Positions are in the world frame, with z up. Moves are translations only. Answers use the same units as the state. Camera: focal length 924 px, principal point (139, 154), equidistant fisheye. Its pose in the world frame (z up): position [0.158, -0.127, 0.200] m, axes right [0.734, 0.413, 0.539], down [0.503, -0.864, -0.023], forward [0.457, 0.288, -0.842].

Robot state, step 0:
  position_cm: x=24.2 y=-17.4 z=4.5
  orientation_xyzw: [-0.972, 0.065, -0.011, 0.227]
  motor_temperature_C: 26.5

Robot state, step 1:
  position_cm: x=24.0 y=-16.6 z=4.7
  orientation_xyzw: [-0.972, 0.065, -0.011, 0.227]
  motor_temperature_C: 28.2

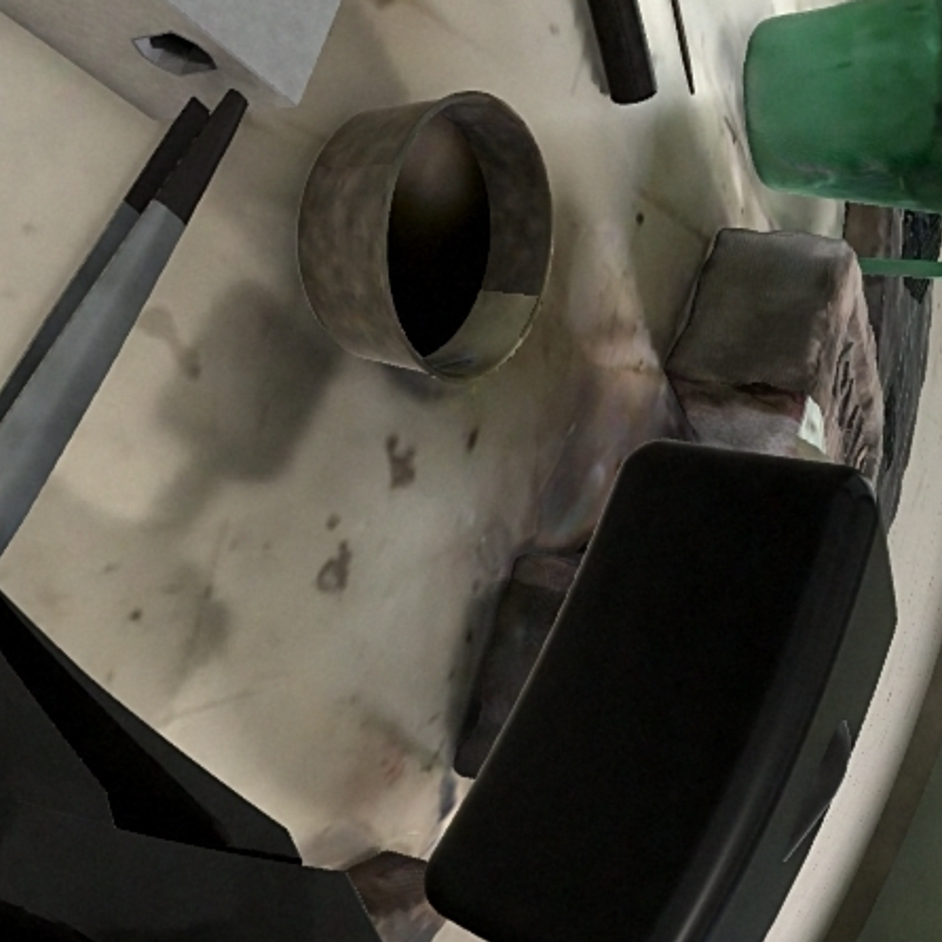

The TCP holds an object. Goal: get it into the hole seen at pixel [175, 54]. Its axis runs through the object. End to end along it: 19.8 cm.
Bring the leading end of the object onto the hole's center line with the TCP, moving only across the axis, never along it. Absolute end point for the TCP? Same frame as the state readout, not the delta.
x=22.8 y=-16.6 z=4.3
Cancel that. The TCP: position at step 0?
x=24.2 y=-17.4 z=4.5
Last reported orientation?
[-0.972, 0.065, -0.011, 0.227]
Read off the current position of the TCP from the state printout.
x=24.0 y=-16.6 z=4.7
